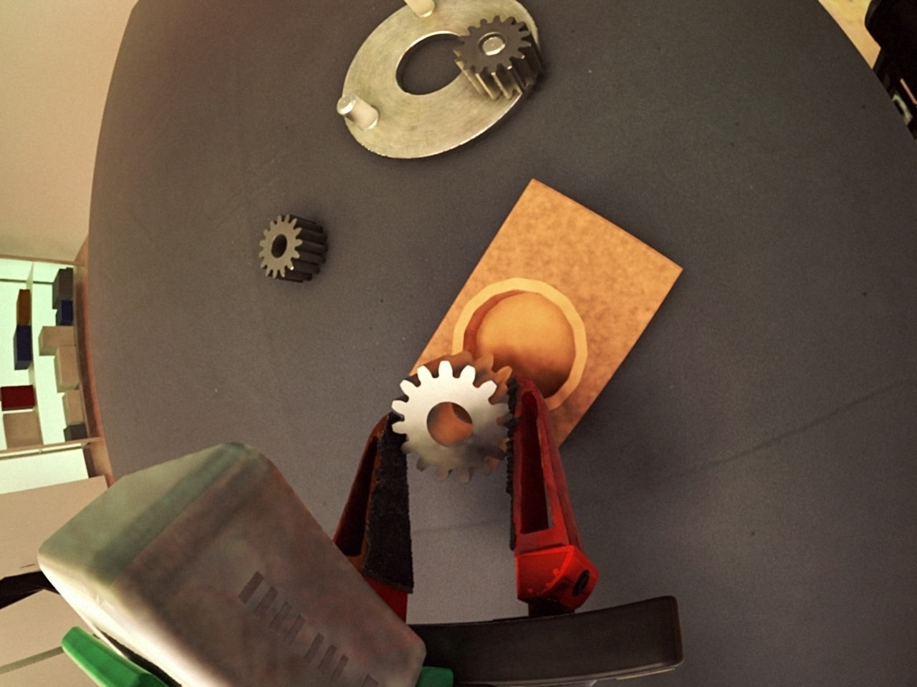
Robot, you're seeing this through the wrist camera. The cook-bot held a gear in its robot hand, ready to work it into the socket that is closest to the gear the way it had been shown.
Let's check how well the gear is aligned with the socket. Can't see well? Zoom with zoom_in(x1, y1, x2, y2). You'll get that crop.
zoom_in(310, 220, 640, 550)
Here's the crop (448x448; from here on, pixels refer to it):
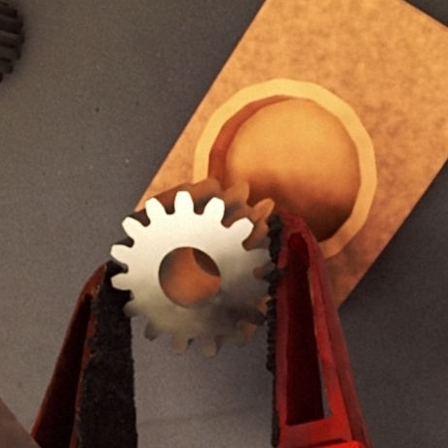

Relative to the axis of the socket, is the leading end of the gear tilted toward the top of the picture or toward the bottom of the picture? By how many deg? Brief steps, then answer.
Leading end at x=218, y=250
20 mm back along its center line: x=196, y=271
If it were straight, that would be at x=188, y=261
The difference has a component of 11.1 px toward the bottom of the picture
At about 4.02 px/mm, that's 11.1 / 4.02 = 2.8 mm
Its rear end leans asin(2.8 / 20) = 8° that way, so its leading end points toward the top of the picture
=> Up, 8 degrees

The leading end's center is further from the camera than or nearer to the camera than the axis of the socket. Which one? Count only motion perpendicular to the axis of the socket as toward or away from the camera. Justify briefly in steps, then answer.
Leading end at x=218, y=250, socket at x=280, y=174
Gap along the axis ≈ 16.4 mm
Pushed straight in, it lands at x=238, y=243
Its miss has a component of 57.0 px further from the camera
Scale that way ≈ 3.17 px/mm
Offset = 57.0 / 3.17 = 18.0 mm
=> Further

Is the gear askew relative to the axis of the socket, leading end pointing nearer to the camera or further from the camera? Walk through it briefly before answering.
Leading end at x=218, y=250
20 mm back along its center line: x=196, y=271
If it were straight, that would be at x=188, y=261
The difference has a component of 4.7 px nearer to the camera
At about 3.65 px/mm, that's 4.7 / 3.65 = 1.3 mm
Its rear end leans asin(1.3 / 20) = 4° that way, so its leading end points further from the camera
=> Further

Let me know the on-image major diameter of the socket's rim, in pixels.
160 px

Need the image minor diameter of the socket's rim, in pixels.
153 px

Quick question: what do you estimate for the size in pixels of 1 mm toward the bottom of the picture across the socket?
3.4

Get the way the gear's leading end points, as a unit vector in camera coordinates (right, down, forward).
[0.31, -0.12, 0.94]
